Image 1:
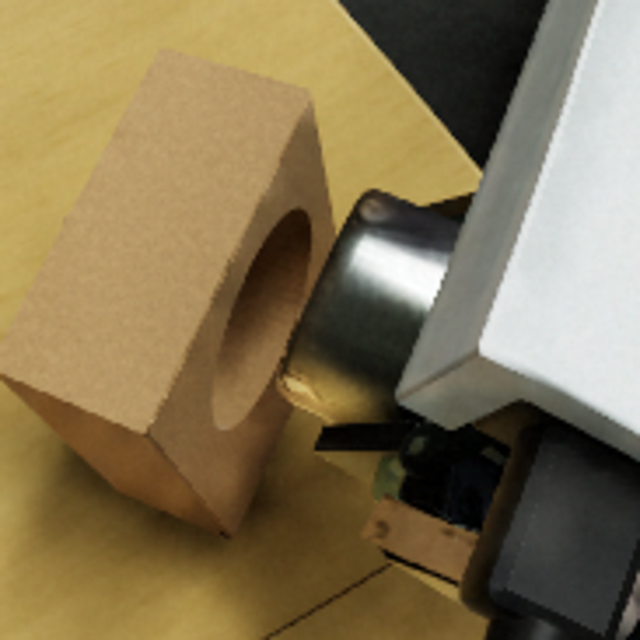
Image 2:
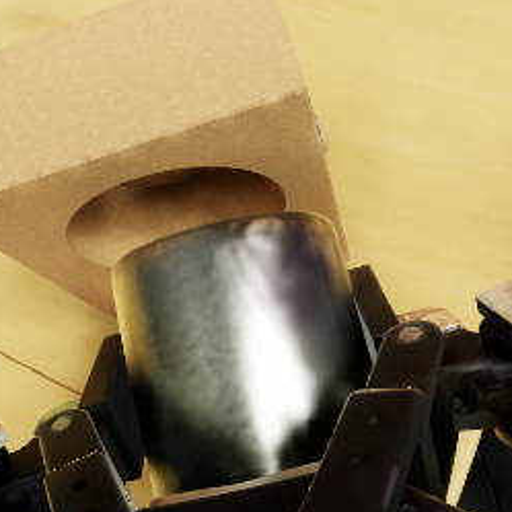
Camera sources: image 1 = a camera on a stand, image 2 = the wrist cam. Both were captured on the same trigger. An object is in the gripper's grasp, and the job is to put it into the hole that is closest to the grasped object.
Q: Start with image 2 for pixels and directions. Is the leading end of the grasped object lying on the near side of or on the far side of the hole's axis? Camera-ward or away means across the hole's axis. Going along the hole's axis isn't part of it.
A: Near side

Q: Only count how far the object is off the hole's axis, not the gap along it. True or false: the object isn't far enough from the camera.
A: True

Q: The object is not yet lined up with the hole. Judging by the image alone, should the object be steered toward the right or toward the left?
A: Toward the left

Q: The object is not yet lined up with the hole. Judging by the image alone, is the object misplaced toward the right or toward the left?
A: Toward the right

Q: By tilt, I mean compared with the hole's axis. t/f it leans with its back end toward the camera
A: false

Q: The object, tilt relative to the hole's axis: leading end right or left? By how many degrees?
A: Left, 1°
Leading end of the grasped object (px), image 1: x=320, y=288
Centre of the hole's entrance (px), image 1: x=265, y=320
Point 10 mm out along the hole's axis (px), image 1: x=301, y=333
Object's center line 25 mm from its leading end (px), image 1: x=411, y=330
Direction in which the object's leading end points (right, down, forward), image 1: [-0.89, -0.41, 0.19]
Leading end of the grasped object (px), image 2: x=221, y=244
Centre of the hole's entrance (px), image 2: x=177, y=225
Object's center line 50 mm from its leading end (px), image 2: x=268, y=440
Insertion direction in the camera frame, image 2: [-0.22, -0.85, 0.48]
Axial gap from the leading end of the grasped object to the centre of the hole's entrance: 1.09 cm
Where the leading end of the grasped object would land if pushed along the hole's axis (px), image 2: x=212, y=206
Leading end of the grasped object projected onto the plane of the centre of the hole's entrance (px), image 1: x=280, y=274

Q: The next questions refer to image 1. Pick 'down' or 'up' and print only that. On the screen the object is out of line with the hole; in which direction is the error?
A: up

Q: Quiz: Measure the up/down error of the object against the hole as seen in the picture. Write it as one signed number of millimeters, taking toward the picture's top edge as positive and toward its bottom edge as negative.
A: +12.2 mm

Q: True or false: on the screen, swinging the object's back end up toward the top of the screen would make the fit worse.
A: False

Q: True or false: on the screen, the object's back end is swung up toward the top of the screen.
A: False
